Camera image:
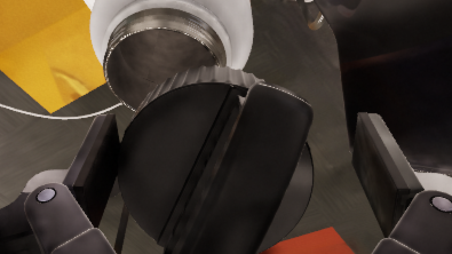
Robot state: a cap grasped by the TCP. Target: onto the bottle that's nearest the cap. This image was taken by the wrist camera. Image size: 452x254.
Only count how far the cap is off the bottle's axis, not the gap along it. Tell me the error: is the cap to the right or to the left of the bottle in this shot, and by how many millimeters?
To the right, 26 millimeters
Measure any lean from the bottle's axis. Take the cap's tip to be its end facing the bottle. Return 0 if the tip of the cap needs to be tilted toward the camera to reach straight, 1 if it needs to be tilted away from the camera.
0
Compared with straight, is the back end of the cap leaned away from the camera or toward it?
Toward the camera
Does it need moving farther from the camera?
No.
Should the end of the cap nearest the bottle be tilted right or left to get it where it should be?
left
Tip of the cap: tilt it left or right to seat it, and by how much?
Left by 3°
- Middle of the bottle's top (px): x=162, y=77
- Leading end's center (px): x=214, y=146
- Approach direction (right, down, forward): [0.08, -0.56, 0.82]
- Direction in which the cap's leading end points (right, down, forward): [0.10, -0.21, 0.97]
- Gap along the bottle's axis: 38 mm
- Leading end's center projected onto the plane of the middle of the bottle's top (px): x=215, y=86
